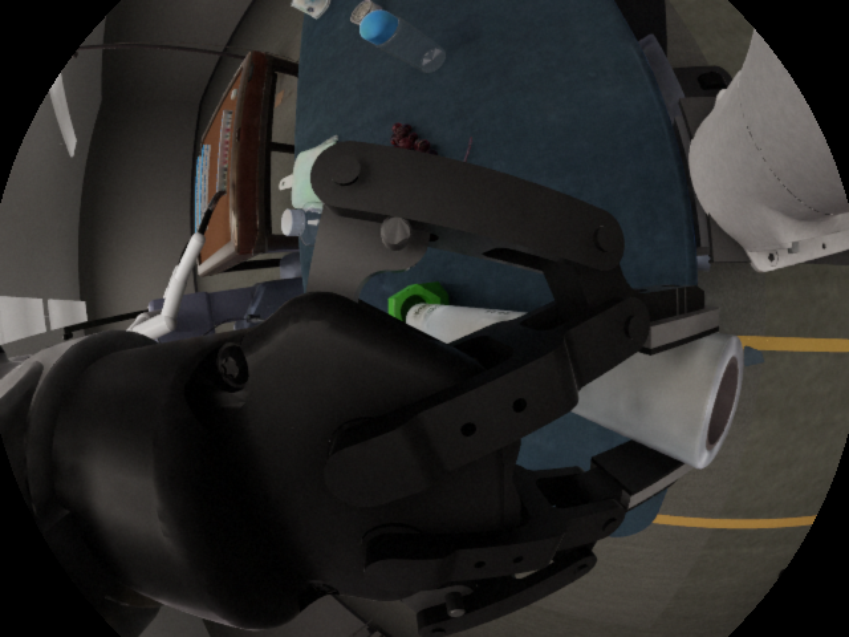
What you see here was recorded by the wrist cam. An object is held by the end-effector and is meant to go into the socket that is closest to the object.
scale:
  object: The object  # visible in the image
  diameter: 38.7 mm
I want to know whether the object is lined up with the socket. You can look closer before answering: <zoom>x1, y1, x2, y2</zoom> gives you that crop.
<zoom>340, 240, 480, 380</zoom>
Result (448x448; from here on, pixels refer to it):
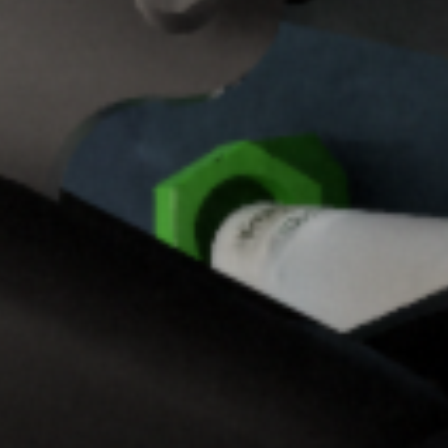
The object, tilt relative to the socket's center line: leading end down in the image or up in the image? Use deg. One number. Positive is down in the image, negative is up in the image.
-1
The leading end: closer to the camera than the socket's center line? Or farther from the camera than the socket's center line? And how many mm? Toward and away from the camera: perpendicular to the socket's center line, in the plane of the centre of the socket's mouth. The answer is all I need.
Farther, 6.7 mm
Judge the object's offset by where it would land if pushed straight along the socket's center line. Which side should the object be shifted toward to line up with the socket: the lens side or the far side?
the lens side
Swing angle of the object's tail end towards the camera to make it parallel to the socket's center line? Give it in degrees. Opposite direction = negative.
-1
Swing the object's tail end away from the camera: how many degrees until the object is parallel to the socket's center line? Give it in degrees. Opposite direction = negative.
+1
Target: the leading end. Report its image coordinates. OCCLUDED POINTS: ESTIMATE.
(263, 257)
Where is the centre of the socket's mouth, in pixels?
(249, 230)
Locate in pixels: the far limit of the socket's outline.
(302, 240)
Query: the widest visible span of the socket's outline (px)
114 px
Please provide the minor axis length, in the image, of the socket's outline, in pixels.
108 px
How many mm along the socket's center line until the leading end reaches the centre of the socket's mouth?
Can't tell exactly at this size: about 0 to 26 mm. A closer look would settle it.
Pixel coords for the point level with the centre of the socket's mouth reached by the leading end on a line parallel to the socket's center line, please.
(262, 257)
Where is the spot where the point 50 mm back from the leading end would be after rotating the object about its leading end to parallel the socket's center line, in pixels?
(310, 268)
